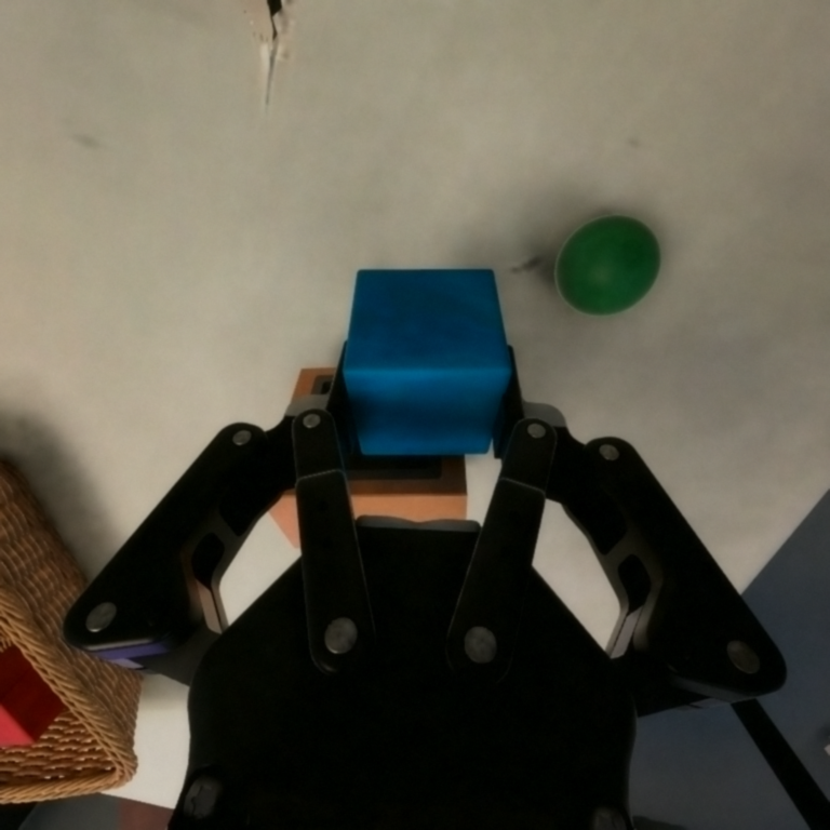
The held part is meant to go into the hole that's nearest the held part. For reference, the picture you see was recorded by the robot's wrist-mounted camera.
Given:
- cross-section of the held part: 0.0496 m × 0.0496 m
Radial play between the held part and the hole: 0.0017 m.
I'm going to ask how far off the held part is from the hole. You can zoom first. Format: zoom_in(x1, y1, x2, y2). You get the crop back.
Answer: zoom_in(210, 230, 680, 700)
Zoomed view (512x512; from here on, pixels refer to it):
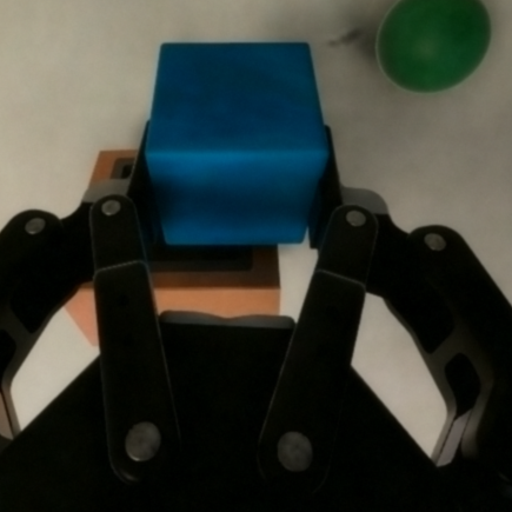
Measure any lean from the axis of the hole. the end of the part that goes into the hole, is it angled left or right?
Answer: left
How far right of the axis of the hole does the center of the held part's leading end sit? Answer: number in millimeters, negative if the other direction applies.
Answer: 24.2
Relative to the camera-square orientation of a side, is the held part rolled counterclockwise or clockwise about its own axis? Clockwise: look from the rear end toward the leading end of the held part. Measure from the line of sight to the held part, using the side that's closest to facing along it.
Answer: Counterclockwise
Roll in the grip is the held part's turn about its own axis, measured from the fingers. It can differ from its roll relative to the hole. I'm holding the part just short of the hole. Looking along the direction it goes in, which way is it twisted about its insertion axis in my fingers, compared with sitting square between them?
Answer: Counterclockwise
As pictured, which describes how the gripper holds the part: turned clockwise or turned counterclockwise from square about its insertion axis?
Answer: It's held turned counterclockwise from square.
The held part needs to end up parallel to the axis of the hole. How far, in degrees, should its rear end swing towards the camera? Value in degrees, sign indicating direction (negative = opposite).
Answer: -7
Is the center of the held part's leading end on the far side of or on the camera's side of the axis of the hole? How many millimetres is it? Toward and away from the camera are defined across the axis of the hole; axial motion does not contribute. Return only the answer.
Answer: 4.4 mm to the camera's side
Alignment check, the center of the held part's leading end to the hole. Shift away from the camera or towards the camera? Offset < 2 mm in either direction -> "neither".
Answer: Away
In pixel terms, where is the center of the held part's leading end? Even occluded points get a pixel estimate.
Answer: (233,190)
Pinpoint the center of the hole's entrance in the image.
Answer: (175,207)
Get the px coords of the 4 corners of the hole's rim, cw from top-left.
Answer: (124,164), (239,160), (239,259), (98,262)
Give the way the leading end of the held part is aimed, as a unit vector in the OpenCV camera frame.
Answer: [0.01, 0.57, 0.82]
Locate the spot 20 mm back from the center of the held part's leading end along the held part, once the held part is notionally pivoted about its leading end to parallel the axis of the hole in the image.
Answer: (230,152)
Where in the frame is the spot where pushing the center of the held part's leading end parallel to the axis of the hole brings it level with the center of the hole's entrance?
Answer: (234,205)
